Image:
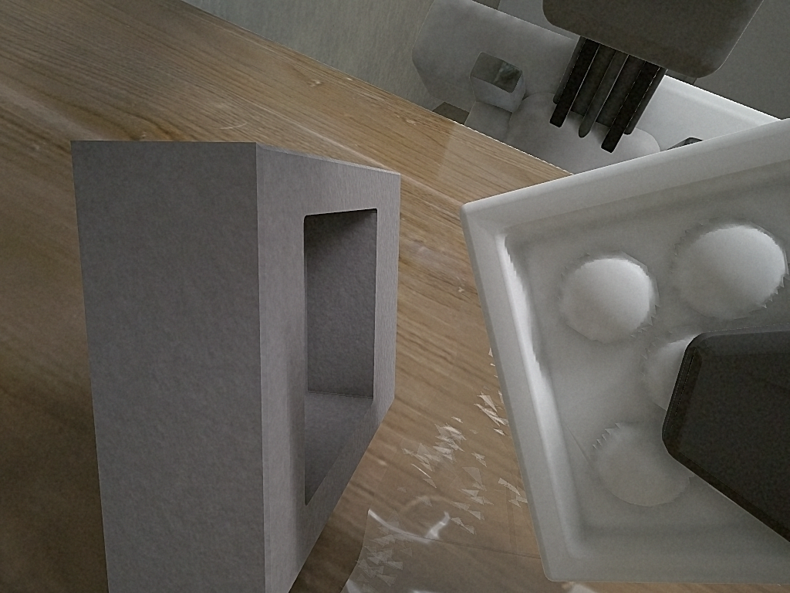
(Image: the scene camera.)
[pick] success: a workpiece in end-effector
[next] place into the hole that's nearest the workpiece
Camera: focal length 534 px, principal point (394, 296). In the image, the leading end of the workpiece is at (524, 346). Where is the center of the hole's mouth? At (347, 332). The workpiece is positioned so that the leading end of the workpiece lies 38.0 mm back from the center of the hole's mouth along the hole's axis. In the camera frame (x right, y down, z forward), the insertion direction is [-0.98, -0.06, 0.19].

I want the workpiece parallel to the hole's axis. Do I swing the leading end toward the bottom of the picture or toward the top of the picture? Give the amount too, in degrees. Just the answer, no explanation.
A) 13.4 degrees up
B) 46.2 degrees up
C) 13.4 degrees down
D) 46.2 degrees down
A
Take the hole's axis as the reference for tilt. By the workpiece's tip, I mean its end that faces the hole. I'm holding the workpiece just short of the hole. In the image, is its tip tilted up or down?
Down
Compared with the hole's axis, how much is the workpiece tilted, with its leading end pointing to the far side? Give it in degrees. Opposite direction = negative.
12.9
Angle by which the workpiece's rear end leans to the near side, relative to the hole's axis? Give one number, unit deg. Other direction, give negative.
12.9
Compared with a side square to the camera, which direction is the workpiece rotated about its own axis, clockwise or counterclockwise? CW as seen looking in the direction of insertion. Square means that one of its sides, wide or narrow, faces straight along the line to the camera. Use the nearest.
Counterclockwise
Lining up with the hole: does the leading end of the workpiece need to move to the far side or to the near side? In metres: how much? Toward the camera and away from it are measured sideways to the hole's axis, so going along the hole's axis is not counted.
Far side, 0.0186 m
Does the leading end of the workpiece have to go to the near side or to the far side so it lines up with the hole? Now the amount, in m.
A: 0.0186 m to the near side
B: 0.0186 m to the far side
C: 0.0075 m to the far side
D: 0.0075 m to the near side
B
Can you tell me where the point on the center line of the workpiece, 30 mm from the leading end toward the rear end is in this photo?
(716, 317)
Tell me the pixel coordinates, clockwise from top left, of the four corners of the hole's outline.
(303, 215), (377, 208), (373, 401), (304, 508)
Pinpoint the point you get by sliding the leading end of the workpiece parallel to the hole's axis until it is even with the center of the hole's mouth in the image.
(320, 330)
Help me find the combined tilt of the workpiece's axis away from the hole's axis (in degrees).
18.5 degrees
